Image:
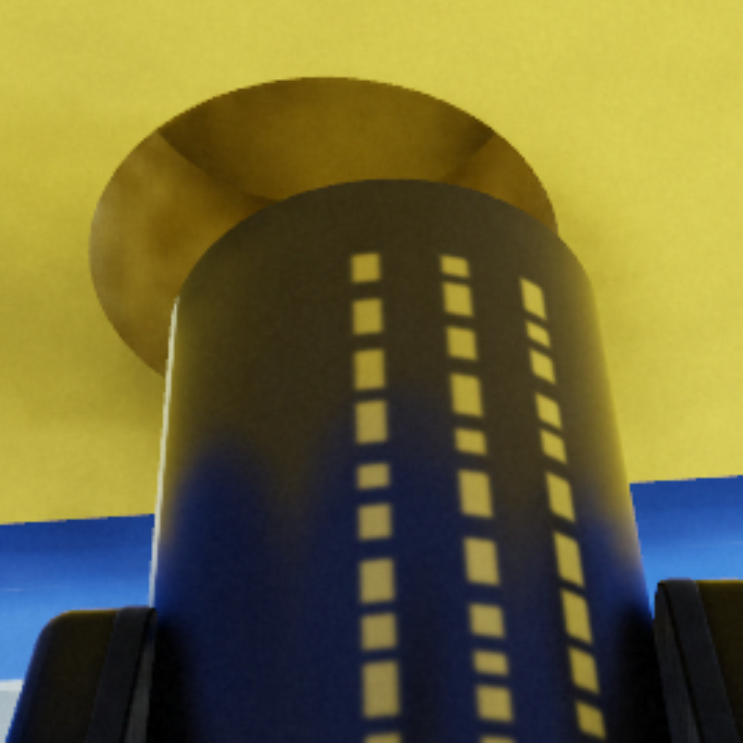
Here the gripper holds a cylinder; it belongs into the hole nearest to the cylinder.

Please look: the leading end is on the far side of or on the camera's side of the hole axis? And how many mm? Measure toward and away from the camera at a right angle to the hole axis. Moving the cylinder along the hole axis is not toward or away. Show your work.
Leading end at (386, 331), hole at (327, 266)
Gap along the axis ≈ 4.6 mm
Pushed straight in, it lands at (385, 287)
Its miss has a component of 22.3 px away from the camera
Scale that way ≈ 10.02 px/mm
Offset = 22.3 / 10.02 = 2.2 mm
Answer: 2.2 mm to the far side
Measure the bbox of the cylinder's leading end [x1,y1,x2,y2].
[172, 169, 597, 469]
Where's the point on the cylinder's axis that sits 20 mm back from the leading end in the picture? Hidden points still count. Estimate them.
(397, 556)
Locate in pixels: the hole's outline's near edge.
(321, 76)
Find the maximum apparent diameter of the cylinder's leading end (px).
425
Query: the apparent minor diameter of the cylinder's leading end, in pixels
299
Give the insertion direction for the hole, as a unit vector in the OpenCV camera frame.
[-0.07, -0.67, 0.74]
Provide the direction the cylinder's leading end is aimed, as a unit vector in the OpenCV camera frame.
[-0.08, -0.67, 0.73]
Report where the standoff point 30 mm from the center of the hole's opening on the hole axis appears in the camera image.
(327, 605)
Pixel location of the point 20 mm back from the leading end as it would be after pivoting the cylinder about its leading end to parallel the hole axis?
(394, 554)
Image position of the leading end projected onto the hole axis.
(327, 310)
